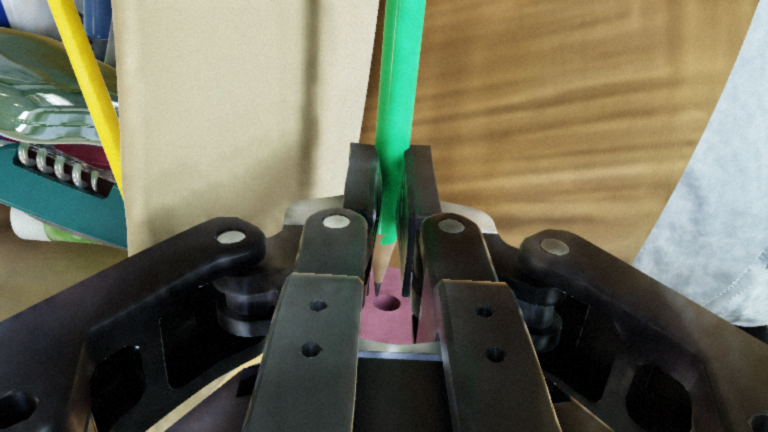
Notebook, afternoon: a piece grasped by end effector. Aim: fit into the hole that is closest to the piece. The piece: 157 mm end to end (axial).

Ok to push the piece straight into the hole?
Not yet. Tilt the piece's back end 6 degrees away from the viewer, pivoting on its leading end. Shift the piece 3.1 mm to the right. Then guide it straight in.
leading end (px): (376, 296)
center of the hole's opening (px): (386, 302)
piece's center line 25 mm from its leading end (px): (383, 226)
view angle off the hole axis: 55 degrees
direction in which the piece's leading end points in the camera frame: [-0.08, 0.84, 0.54]
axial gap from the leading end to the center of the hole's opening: 2.0 mm
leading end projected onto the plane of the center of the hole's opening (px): (376, 301)
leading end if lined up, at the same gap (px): (387, 297)
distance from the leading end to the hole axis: 3.1 mm
